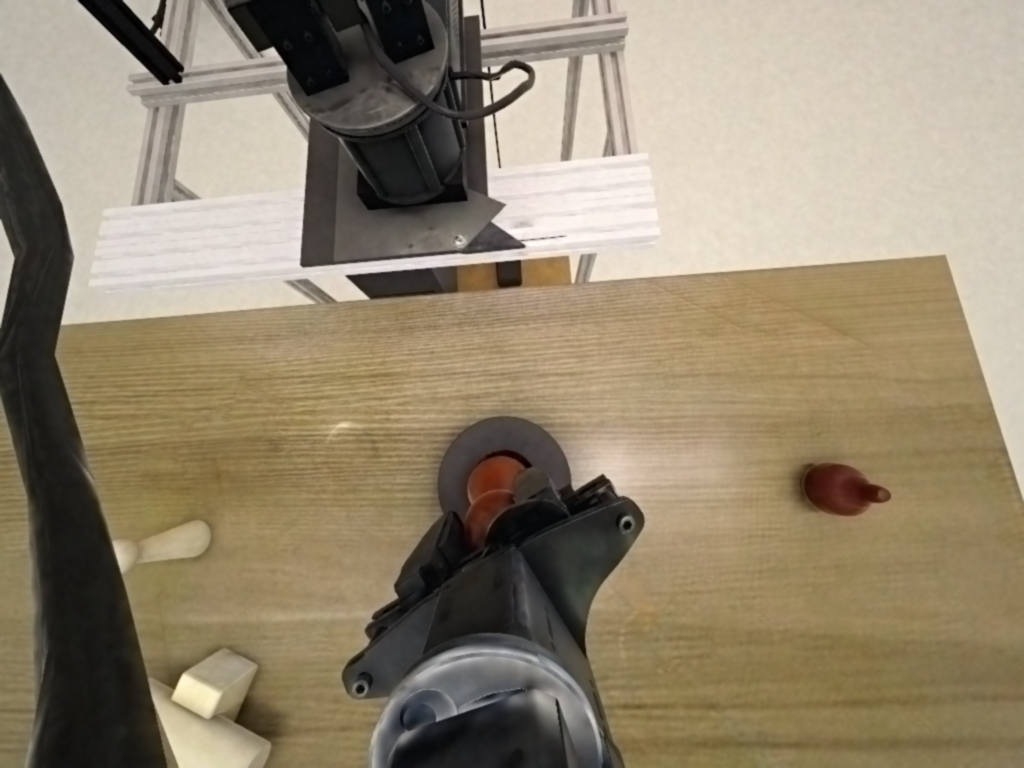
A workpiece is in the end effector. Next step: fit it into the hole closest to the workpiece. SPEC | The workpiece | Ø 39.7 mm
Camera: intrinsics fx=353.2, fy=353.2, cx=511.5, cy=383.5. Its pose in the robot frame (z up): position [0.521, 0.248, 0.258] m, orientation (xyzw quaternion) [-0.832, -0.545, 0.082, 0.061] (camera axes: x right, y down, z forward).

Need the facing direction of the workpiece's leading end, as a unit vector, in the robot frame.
[-0.23, -0.01, -0.97]

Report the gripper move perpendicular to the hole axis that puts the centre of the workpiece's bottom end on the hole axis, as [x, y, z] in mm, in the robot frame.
[-1.3, 1.5, 0.0]

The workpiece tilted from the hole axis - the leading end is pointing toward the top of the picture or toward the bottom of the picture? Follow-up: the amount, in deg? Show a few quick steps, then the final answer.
Leading end at (500, 488)
30 mm back along its center line: (500, 505)
If it were straight, that would be at (494, 493)
The difference has a component of 12.1 px toward the bottom of the picture
At about 1.98 px/mm, that's 12.1 / 1.98 = 6.1 mm
Its rear end leans asin(6.1 / 30) = 12° that way, so its leading end points toward the top of the picture
Answer: Up, 12°

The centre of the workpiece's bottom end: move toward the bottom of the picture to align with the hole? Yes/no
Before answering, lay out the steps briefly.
Leading end at (500, 488), hole at (503, 483)
Gap along the axis ≈ 12.2 mm
Pushed straight in, it lands at (502, 486)
Its miss has a component of 2.9 px toward the bottom of the picture
Scale that way ≈ 1.6 px/mm
Offset = 2.9 / 1.6 = 1.8 mm
Answer: No

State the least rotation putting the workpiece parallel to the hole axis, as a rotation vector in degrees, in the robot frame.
[0, -13, 0]

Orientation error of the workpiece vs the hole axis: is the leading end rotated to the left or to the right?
Left

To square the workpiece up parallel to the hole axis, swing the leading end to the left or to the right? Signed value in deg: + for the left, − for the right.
-6
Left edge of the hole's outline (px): (471, 483)
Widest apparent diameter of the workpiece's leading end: 65 px
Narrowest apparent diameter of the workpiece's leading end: 64 px
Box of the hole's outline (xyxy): [471, 449, 536, 518]
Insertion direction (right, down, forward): [0.07, 0.19, 0.98]
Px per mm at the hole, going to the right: 1.5
